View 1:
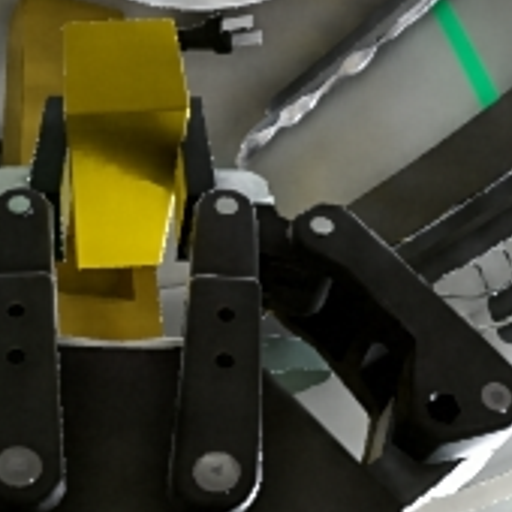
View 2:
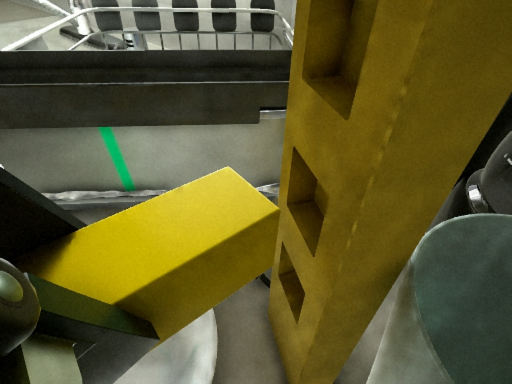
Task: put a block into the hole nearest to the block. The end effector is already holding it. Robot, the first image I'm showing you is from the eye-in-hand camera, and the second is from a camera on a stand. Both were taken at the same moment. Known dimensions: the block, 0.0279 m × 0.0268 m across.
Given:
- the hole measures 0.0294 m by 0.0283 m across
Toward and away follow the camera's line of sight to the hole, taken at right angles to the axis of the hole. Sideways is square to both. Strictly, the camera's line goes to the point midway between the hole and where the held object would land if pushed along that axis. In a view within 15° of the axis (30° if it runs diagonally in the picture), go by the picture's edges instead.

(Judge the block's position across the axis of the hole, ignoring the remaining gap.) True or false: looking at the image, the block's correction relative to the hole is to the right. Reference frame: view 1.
True

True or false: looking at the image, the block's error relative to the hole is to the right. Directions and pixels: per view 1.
False

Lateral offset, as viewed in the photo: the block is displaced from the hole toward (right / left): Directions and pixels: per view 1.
Left

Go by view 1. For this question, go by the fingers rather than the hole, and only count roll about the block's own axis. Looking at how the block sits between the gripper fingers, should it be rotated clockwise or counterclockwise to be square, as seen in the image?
Clockwise

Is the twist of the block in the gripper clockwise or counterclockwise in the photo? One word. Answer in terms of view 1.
counterclockwise

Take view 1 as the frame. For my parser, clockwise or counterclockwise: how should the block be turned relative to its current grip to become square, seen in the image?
clockwise

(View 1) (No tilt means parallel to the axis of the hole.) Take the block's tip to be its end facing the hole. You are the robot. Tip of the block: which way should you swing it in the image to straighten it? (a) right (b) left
b

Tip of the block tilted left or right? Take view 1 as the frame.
Right

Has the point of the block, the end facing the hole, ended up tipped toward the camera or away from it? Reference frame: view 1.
Away from it

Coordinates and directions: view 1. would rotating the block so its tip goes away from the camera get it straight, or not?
no
